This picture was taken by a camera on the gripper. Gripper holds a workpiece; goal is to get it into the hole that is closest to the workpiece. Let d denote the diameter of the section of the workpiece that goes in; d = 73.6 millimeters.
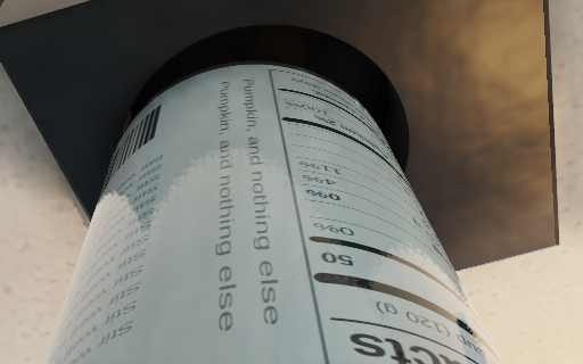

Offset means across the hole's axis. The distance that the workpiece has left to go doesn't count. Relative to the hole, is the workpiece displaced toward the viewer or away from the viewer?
Away from the viewer
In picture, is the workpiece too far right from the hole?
No
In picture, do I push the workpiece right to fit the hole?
Yes
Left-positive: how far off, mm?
4.8 mm
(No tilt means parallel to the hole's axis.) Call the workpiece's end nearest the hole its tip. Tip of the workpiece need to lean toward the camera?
Yes
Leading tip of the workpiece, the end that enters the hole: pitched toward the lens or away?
Away
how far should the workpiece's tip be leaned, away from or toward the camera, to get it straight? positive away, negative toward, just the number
-8.1°
